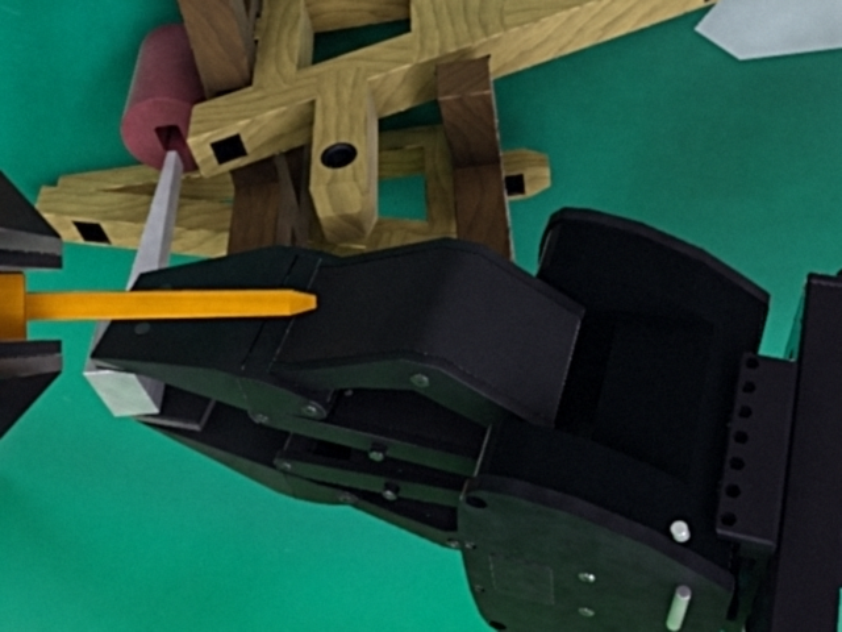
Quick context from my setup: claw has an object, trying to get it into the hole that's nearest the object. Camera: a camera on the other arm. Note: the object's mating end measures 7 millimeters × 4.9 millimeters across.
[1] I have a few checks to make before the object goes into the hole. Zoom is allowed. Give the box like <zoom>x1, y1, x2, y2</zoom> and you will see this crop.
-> <zoom>90, 90, 230, 230</zoom>
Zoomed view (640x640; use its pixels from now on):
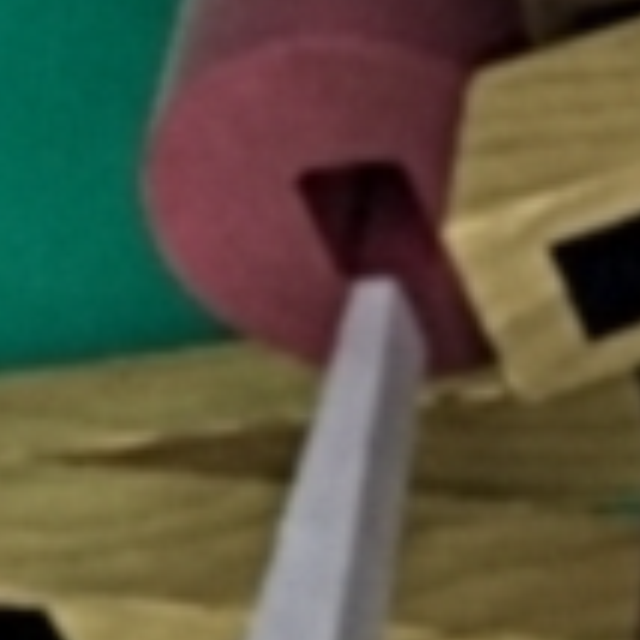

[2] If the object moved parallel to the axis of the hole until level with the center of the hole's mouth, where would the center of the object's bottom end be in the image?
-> (397, 288)

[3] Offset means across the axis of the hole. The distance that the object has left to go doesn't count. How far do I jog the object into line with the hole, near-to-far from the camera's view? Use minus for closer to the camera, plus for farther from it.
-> -5.5 mm

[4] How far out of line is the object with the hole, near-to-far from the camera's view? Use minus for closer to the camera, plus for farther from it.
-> +5.5 mm

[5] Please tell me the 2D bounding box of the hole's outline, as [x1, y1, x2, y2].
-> [287, 156, 451, 283]

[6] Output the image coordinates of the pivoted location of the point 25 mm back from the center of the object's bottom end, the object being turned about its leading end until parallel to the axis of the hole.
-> (340, 580)

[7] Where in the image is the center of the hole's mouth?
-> (370, 220)

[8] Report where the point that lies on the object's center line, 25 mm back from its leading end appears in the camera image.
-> (330, 583)

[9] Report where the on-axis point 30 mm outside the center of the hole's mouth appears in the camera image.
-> (305, 543)

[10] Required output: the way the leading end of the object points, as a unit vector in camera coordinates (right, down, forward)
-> [0.01, -0.79, 0.62]

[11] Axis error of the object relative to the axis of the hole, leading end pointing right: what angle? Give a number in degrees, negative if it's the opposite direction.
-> 1

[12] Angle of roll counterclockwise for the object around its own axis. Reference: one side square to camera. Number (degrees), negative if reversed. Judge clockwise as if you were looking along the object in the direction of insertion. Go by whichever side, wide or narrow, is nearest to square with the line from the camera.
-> 29

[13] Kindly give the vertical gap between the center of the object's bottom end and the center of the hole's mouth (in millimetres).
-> 2.3 mm

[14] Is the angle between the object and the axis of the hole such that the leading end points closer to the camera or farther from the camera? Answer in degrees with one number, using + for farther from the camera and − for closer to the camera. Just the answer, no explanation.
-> -1

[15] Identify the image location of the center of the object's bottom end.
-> (392, 312)
